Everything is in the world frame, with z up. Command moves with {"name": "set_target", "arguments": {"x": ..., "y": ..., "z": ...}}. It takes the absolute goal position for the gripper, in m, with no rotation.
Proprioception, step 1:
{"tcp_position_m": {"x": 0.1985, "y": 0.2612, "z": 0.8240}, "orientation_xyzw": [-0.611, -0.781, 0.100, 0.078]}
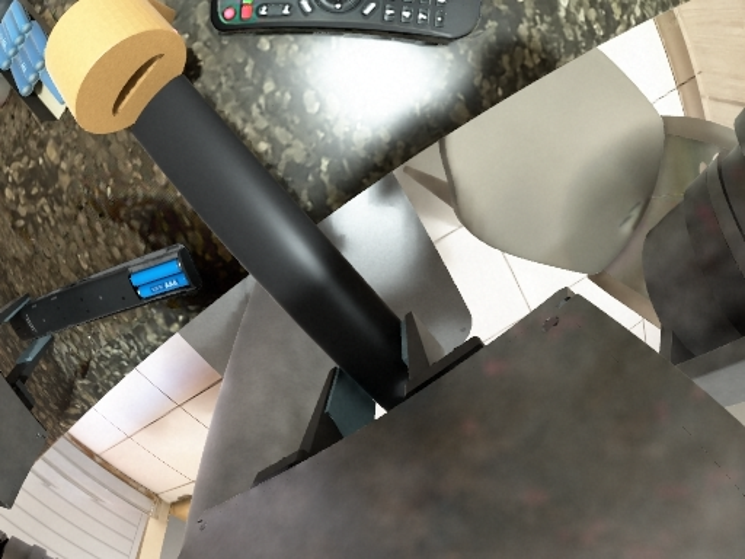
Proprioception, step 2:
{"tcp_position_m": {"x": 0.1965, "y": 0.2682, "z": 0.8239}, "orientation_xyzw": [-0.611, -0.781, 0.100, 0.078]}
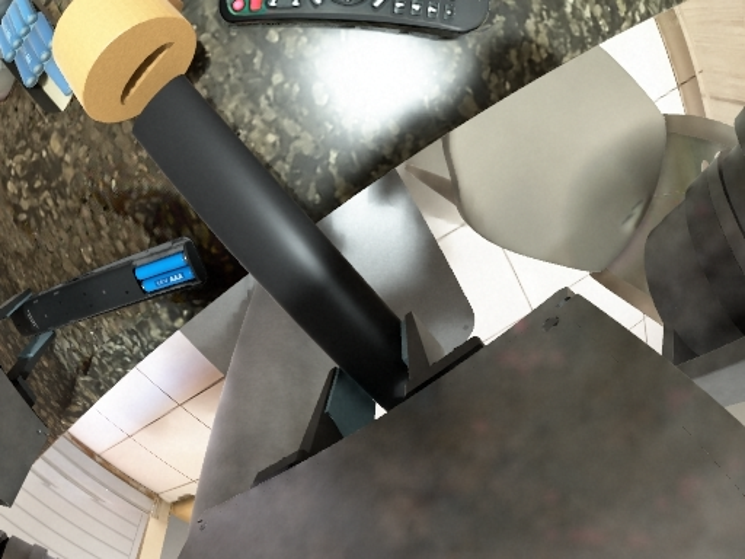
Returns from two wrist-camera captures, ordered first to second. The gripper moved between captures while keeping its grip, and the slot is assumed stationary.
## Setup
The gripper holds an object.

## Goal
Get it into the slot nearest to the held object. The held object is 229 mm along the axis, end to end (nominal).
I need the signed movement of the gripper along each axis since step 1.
{"x": -0.0020, "y": 0.0070, "z": -0.0001}
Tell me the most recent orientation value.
[-0.611, -0.781, 0.100, 0.078]
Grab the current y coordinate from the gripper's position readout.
0.2682 m
